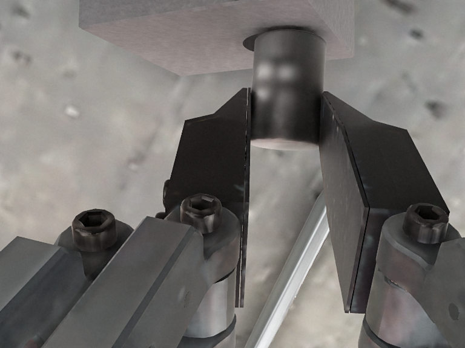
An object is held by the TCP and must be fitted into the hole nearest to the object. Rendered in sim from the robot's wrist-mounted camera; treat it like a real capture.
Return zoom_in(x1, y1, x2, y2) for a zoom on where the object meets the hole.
zoom_in(210, 10, 420, 220)
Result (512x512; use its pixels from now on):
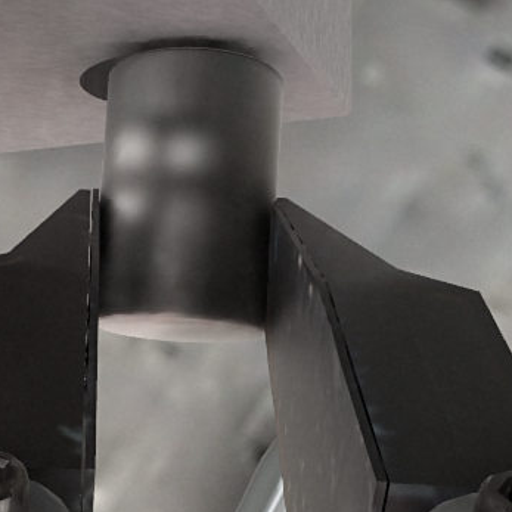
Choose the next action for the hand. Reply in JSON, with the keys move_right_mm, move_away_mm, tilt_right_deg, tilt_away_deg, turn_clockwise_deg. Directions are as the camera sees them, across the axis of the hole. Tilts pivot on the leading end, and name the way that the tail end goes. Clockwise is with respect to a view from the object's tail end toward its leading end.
{"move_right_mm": -2.5, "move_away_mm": 5.6, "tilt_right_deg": 4, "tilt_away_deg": 1, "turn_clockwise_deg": 0}
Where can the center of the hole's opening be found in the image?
(170, 81)
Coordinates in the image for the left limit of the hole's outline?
(79, 83)
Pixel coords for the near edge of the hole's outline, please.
(170, 50)
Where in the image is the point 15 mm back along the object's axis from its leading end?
(185, 226)
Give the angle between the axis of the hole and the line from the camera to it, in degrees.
72
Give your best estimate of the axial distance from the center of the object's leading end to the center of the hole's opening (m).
0.0012
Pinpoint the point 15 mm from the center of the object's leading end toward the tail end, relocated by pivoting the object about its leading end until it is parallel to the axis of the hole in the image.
(195, 227)
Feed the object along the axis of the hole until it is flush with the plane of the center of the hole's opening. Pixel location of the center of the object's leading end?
(196, 63)
